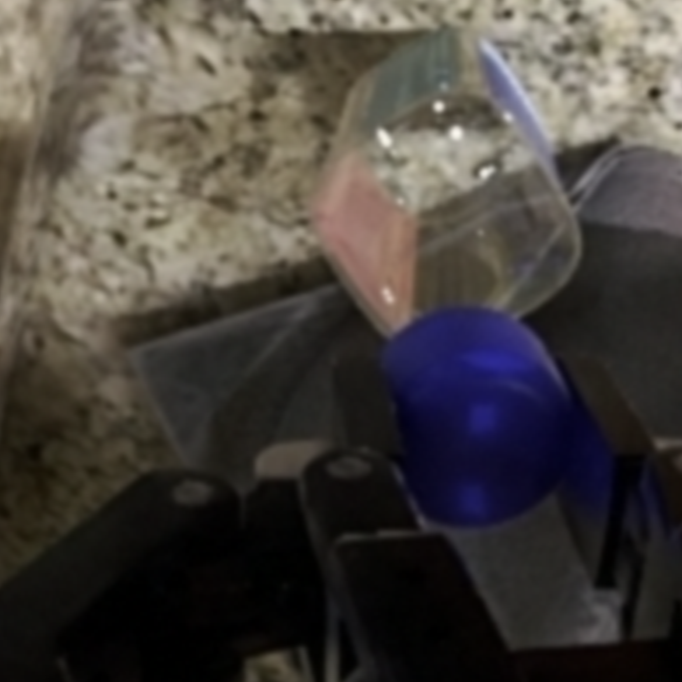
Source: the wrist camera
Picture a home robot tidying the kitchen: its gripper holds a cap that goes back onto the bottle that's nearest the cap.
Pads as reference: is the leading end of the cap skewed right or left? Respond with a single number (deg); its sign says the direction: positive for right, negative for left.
-1.6
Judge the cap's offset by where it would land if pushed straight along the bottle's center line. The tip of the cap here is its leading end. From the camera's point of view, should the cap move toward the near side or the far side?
Toward the far side.
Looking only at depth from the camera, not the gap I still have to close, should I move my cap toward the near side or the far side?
Toward the far side.
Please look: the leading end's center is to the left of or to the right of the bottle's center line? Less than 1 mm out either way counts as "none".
Right
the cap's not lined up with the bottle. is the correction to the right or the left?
to the left
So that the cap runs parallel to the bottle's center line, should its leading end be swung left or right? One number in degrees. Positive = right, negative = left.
9.4
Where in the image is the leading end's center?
(460, 394)
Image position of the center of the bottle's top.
(445, 301)
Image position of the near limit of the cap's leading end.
(460, 305)
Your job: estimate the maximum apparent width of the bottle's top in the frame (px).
117
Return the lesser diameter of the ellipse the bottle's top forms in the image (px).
106
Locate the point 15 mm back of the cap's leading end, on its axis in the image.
(476, 438)
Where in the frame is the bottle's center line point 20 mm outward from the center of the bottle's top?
(444, 341)
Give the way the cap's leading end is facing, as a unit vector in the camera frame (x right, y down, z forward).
[-0.07, -0.42, 0.91]
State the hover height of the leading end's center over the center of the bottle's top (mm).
61.7
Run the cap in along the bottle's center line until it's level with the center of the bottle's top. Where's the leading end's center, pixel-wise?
(458, 258)
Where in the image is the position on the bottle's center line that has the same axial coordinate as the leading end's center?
(442, 448)
